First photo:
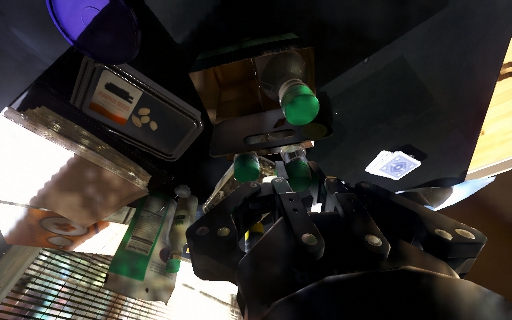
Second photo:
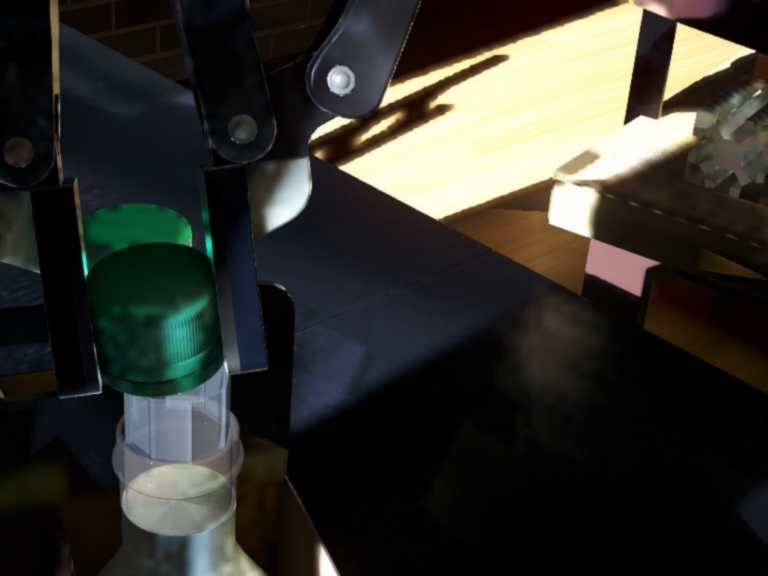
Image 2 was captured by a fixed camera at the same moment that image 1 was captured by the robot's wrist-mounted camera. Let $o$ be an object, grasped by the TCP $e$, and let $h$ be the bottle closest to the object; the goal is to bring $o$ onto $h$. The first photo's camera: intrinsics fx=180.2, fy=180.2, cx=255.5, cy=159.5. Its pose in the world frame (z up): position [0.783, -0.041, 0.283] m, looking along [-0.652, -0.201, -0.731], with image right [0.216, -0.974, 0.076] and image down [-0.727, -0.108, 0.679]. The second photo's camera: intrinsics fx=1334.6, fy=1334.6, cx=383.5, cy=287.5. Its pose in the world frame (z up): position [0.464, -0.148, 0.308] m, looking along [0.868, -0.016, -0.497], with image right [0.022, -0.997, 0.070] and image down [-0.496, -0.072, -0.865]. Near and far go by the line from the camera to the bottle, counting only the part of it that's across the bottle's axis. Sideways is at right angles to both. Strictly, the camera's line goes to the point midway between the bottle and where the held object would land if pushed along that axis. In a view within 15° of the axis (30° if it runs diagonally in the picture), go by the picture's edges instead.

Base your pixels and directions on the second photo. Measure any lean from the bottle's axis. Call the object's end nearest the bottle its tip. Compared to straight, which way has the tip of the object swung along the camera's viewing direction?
Away from the camera
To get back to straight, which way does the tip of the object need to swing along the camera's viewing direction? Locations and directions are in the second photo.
Toward the camera
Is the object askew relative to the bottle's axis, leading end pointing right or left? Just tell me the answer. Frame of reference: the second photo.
Right
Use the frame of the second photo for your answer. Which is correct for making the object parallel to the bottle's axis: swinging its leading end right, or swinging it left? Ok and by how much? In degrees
Left, 5°
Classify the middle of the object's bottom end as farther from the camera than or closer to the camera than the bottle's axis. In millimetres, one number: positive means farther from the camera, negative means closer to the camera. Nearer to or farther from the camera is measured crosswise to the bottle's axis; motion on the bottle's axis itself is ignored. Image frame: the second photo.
-0.9
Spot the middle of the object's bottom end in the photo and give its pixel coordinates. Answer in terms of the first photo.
(295, 169)
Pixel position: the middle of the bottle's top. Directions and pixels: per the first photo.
(297, 164)
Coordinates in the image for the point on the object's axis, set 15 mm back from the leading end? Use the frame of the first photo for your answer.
(297, 182)
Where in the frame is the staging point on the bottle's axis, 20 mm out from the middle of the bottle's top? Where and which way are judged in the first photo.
(302, 180)
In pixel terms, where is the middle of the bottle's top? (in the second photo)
(176, 375)
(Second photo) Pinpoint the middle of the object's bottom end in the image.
(160, 353)
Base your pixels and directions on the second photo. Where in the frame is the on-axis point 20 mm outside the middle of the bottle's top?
(176, 284)
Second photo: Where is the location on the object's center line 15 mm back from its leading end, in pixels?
(152, 290)
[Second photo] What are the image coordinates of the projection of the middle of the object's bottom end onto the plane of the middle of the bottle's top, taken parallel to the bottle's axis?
(161, 378)
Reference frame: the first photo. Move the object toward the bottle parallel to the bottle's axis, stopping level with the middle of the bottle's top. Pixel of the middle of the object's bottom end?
(293, 164)
